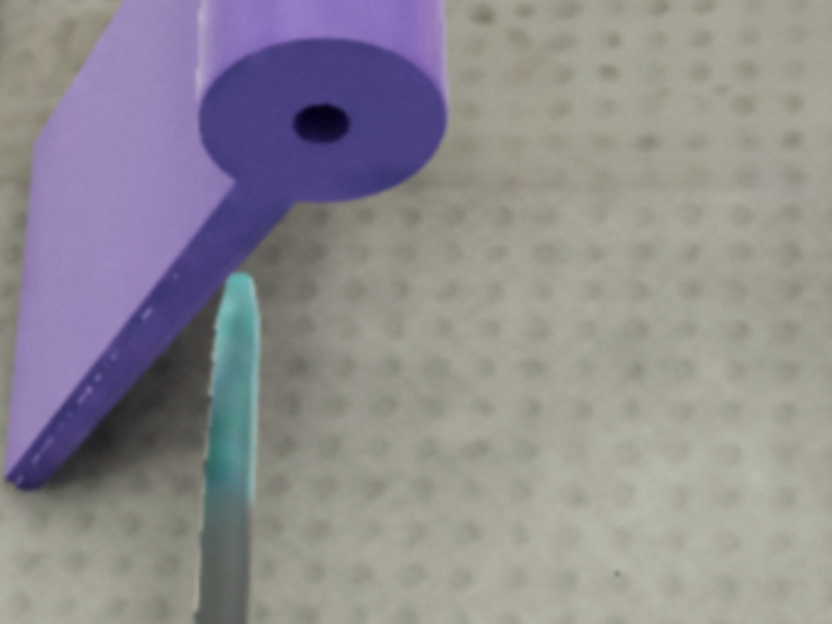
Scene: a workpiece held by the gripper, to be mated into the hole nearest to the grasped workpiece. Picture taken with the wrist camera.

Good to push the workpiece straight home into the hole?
No. Shift the workpiece 6 mm right and 5 mm towards the camera. Then push it straight in.
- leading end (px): [240, 280]
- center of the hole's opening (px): [321, 124]
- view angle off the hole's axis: 49.0°
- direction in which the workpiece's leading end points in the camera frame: [0.06, -0.85, 0.52]
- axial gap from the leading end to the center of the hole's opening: 11 mm
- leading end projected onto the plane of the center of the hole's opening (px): [243, 168]
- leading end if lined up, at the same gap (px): [321, 237]
